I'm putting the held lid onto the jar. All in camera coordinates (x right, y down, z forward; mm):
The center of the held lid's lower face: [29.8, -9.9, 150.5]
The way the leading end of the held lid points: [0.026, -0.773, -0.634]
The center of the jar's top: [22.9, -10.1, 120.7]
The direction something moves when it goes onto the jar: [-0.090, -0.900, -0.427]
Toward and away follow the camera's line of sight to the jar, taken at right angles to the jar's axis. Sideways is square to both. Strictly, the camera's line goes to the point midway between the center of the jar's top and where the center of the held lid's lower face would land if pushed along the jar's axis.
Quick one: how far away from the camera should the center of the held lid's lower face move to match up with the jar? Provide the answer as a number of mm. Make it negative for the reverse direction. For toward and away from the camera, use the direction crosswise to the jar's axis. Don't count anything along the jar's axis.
-27
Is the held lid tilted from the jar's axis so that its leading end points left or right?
right
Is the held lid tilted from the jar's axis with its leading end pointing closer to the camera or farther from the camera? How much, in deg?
13° closer
